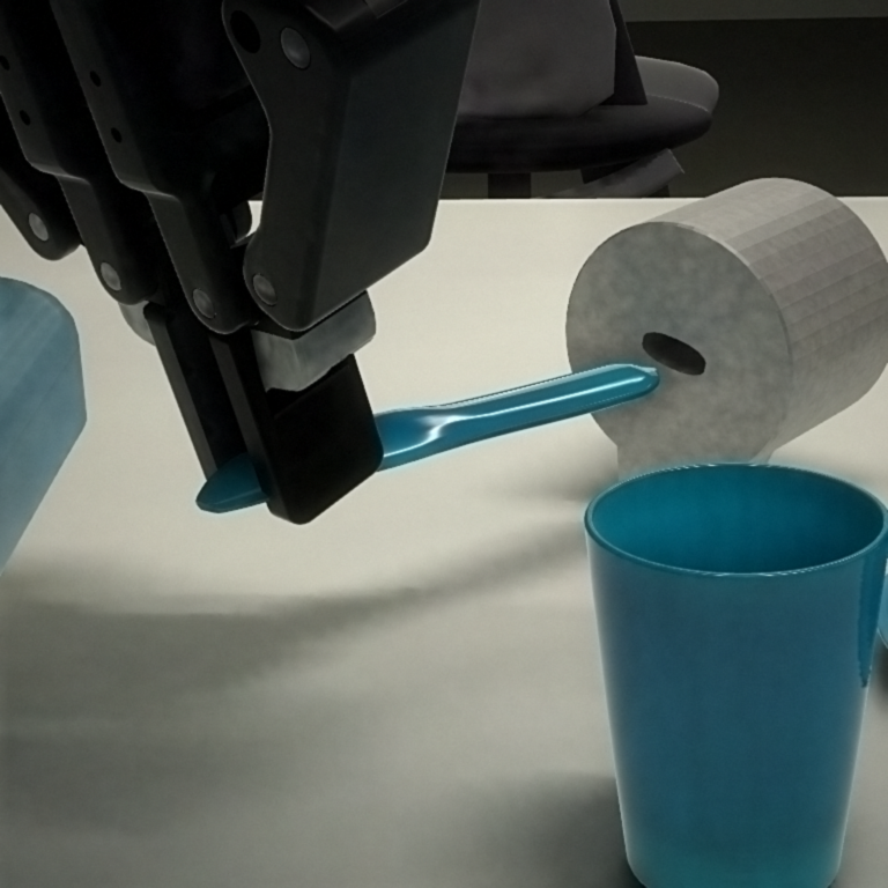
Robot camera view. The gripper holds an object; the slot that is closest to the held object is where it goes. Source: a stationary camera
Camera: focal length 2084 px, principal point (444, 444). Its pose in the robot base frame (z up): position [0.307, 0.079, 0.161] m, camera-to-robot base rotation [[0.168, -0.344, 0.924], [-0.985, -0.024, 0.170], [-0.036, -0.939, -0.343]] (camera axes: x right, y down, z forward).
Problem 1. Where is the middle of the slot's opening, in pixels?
(673, 353)
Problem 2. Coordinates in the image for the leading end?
(653, 372)
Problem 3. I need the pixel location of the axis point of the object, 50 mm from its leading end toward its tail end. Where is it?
(459, 423)
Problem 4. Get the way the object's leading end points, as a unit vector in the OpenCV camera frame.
[0.76, -0.20, 0.61]
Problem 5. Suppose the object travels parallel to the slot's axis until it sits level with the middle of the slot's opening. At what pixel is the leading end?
(660, 369)
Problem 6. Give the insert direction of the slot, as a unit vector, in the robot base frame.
[0.88, -0.48, 0.00]
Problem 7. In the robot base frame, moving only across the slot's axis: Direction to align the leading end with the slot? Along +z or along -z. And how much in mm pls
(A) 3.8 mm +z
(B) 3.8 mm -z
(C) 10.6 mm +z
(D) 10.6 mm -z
A
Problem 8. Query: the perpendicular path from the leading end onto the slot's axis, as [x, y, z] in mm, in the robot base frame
[-1.5, -2.7, 3.8]
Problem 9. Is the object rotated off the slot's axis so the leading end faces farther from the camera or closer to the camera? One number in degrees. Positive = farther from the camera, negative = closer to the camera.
-8
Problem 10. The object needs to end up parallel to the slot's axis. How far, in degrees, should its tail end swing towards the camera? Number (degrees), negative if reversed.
+8
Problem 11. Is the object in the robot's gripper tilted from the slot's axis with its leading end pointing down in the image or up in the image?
Down
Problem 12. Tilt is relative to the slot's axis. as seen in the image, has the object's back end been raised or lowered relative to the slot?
it's been raised.
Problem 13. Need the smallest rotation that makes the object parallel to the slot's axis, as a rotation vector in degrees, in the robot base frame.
[-1, -2, 11]
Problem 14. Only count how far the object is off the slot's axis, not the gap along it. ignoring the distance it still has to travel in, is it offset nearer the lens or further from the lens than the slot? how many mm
further from the lens, 4.6 mm
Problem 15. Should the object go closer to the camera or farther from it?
Closer
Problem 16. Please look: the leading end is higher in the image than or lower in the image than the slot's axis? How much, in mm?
Lower, 1.6 mm
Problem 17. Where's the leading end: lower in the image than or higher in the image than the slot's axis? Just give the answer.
Lower
